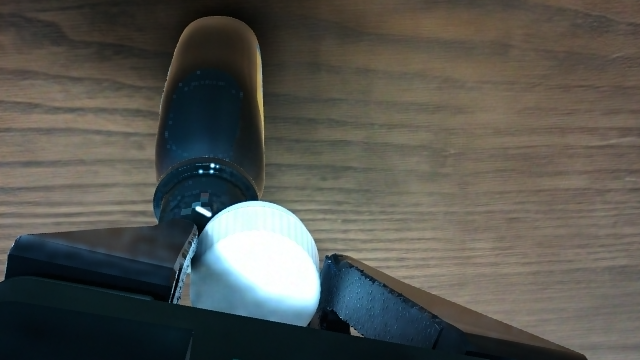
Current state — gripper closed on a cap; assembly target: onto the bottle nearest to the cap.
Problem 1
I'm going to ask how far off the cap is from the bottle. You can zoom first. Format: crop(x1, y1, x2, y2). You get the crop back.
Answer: crop(90, 40, 410, 360)
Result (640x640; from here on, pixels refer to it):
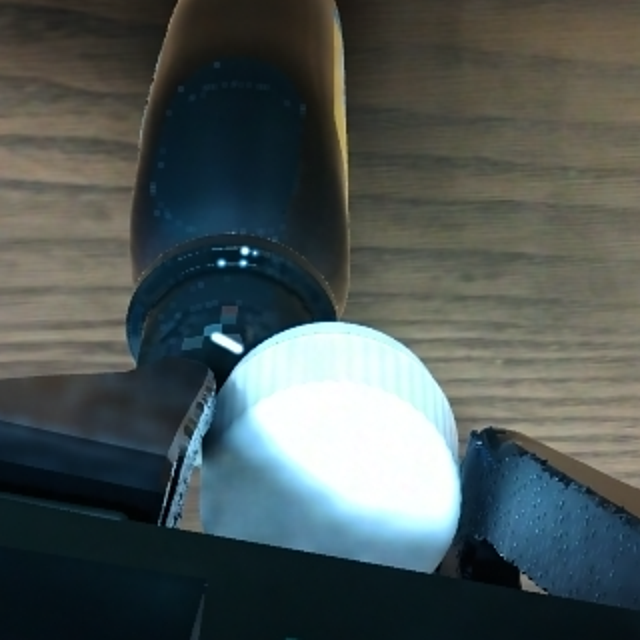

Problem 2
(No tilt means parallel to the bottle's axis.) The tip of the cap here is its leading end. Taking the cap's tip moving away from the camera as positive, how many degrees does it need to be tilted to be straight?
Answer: -14°

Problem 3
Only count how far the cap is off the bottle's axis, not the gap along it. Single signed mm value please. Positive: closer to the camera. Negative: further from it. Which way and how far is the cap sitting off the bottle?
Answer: 2.5

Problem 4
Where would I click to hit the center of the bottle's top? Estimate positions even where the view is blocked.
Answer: (225, 401)

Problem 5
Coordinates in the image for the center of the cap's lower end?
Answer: (330, 428)

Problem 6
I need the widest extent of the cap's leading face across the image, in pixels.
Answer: 232

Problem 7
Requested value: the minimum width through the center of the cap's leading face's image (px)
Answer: 210

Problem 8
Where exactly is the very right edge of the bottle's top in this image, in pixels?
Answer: (319, 405)

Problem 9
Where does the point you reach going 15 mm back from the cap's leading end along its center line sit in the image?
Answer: (331, 483)

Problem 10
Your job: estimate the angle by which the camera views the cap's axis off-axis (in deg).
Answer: 25

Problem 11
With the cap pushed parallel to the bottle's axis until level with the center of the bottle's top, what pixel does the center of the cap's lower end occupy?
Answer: (331, 390)
